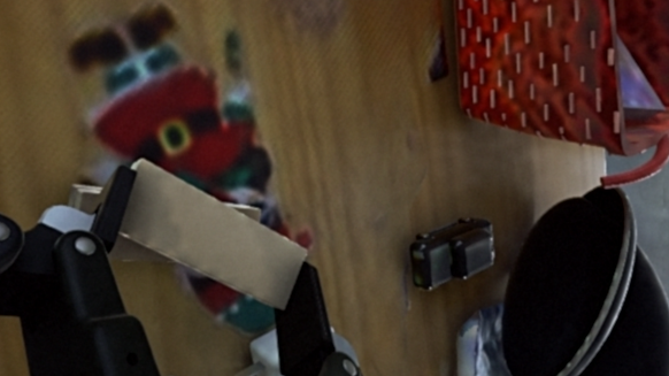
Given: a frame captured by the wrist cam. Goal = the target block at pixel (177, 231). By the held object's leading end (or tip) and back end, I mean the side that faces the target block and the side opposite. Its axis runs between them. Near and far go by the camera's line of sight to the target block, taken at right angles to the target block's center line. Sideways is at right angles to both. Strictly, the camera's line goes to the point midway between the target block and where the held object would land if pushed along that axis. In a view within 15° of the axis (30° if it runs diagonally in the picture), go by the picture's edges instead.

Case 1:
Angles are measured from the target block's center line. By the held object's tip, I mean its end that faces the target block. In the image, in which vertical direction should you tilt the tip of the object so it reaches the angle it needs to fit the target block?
Up
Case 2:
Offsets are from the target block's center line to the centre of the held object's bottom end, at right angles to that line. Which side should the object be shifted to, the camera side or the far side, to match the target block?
The camera side, 8.2 mm.
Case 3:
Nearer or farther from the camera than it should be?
farther
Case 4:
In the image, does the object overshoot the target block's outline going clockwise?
Yes.
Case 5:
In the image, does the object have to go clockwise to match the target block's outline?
No.
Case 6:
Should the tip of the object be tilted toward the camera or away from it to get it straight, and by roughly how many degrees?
Toward the camera, 6°
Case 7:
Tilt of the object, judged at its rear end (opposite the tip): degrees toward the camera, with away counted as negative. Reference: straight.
6°
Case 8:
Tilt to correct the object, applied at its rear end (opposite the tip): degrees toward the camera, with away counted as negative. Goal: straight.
-6°
